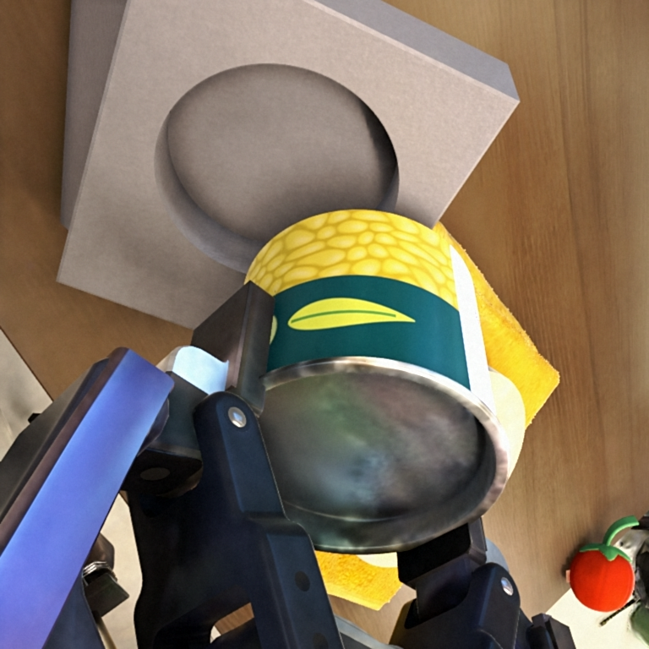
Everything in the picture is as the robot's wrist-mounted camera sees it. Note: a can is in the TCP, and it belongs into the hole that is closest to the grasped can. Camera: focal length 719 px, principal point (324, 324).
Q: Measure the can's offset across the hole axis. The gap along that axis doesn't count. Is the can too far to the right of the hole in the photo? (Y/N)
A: Y
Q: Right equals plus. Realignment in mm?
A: -25 mm
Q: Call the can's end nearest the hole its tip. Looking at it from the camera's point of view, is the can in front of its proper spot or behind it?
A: behind
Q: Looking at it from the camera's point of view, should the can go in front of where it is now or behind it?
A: front
